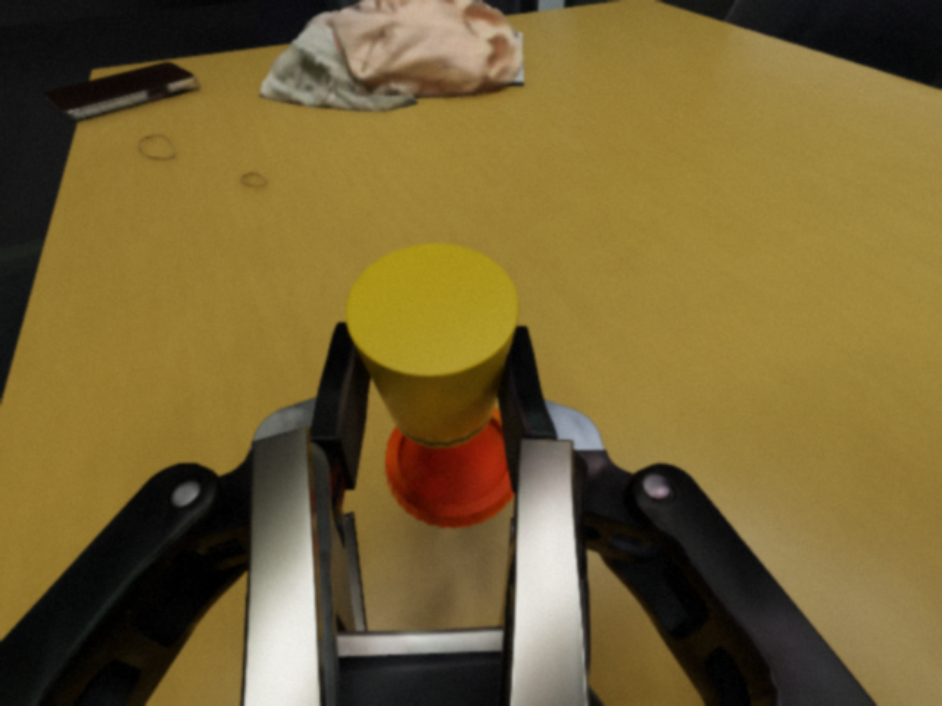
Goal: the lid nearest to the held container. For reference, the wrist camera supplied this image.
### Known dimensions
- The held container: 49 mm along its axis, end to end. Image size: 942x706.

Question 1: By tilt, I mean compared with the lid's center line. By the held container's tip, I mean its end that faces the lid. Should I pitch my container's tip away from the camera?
No.
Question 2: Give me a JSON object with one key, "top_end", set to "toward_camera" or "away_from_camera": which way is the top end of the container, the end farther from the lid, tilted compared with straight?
{"top_end": "toward_camera"}
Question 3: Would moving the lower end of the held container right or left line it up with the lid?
right
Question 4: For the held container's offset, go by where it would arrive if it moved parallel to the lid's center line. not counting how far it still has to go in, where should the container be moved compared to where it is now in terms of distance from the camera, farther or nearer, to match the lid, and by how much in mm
nearer, 7.1 mm
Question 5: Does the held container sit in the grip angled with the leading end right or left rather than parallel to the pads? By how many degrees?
3 deg right
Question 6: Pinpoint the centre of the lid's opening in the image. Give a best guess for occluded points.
x=453, y=450
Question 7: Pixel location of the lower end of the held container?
x=442, y=400
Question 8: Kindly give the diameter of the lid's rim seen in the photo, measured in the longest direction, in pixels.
111
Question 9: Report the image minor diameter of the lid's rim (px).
97
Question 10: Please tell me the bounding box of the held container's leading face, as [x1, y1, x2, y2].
[389, 356, 494, 449]
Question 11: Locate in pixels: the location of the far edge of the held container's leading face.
x=438, y=356
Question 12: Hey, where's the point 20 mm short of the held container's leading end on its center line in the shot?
x=438, y=367
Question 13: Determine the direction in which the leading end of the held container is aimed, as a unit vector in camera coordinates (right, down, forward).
[0.00, 0.57, 0.82]
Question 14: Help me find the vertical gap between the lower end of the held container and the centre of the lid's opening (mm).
20.3
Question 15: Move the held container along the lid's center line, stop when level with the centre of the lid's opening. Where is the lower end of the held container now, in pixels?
x=445, y=433
